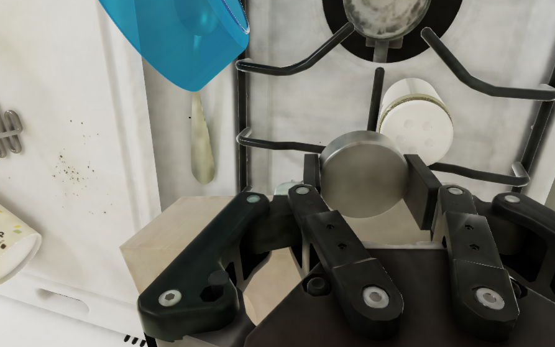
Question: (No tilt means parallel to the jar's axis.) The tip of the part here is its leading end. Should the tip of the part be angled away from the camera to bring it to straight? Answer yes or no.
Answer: yes
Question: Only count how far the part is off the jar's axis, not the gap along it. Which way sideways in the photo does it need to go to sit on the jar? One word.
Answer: right
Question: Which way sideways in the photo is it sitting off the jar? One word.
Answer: left
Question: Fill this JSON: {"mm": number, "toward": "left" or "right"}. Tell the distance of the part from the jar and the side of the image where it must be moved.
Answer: {"mm": 28.3, "toward": "right"}
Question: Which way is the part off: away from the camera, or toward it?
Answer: away
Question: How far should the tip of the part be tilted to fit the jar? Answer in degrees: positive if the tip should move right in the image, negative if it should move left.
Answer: +14°
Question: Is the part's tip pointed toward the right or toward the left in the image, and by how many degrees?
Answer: Toward the left, 14°
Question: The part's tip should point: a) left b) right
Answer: b
